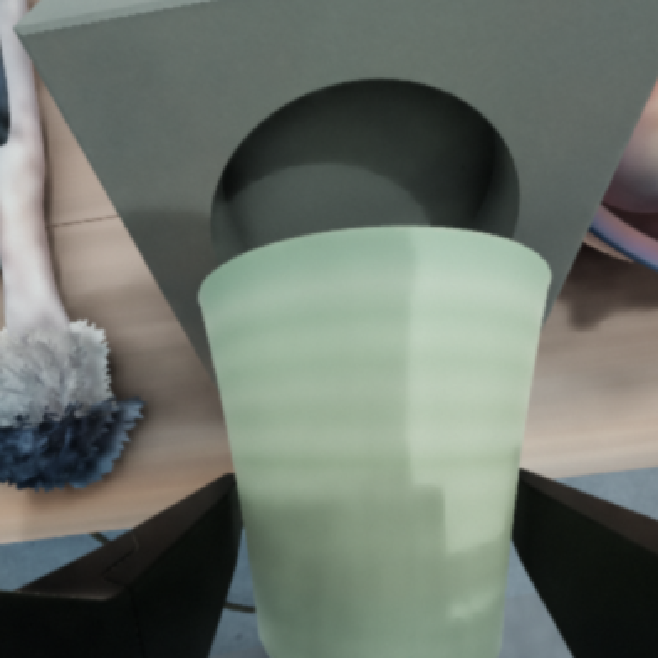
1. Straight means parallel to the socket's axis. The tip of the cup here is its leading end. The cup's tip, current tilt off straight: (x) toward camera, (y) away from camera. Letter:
x
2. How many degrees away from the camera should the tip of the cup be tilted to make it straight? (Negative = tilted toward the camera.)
27°
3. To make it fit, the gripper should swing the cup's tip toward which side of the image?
Left
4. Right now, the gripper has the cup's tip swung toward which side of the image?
Right
